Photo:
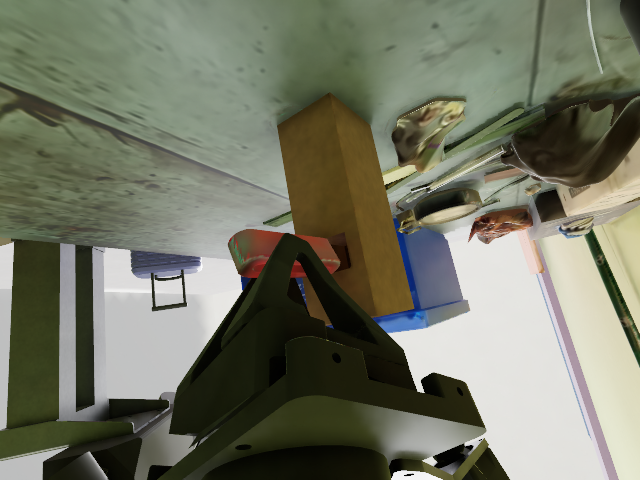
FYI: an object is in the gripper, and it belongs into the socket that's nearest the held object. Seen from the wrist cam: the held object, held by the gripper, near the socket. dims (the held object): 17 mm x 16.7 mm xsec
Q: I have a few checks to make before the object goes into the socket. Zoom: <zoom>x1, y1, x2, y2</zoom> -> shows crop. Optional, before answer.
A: <zoom>230, 170, 380, 320</zoom>
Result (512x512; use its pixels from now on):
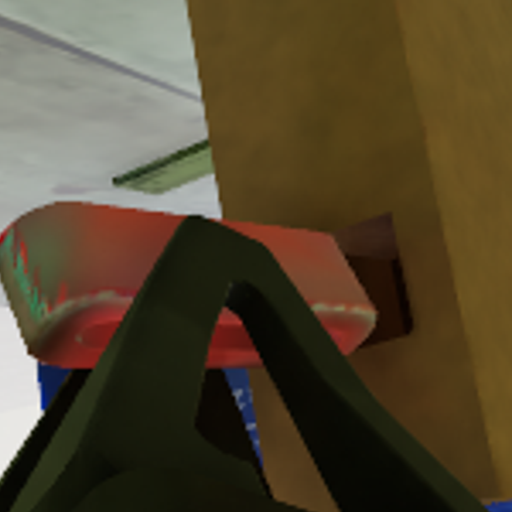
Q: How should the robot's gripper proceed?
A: Tilt the object's tail end 9° closer to the camera, pivoting on its leading end. Roll it 24° clockwise, as seen from its tail end. Move the object 3 mm up in the image. Then slide it straight in.
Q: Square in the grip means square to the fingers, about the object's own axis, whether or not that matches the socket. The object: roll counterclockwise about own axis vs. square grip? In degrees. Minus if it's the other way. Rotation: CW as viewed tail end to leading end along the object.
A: 1
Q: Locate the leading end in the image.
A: (345, 303)
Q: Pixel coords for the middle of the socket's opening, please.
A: (350, 287)
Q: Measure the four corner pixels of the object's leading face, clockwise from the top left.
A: (340, 249), (384, 323), (350, 358), (308, 284)
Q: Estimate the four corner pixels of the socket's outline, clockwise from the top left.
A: (290, 246), (390, 211), (415, 333), (311, 361)
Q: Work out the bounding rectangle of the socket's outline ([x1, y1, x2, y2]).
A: [290, 211, 415, 361]
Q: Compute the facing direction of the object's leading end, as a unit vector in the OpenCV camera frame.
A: [0.70, 0.08, 0.71]
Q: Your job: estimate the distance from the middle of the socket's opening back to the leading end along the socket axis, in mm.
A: 1 mm
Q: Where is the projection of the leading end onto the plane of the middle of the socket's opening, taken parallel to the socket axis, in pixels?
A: (350, 304)
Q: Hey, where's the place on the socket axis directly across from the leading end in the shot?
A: (346, 287)
